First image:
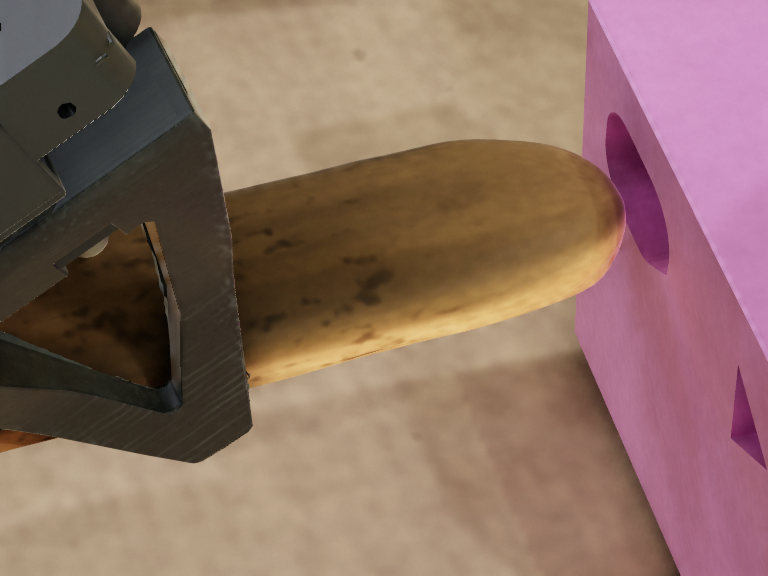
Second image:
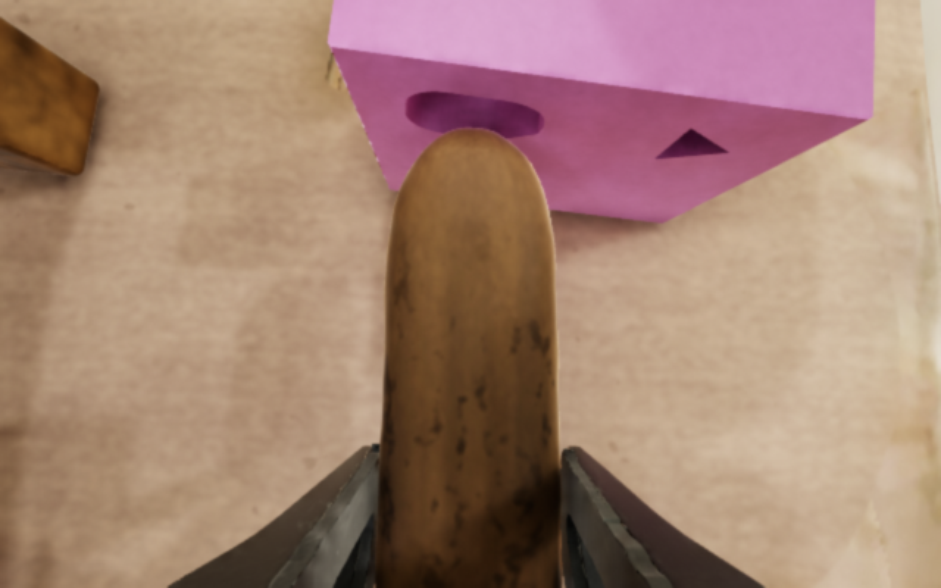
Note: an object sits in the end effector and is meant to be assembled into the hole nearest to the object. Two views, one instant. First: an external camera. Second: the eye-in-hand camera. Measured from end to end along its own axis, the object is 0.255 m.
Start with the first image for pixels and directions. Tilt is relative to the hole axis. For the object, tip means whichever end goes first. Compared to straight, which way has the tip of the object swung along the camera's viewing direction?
Away from the camera

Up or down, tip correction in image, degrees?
Down 3°
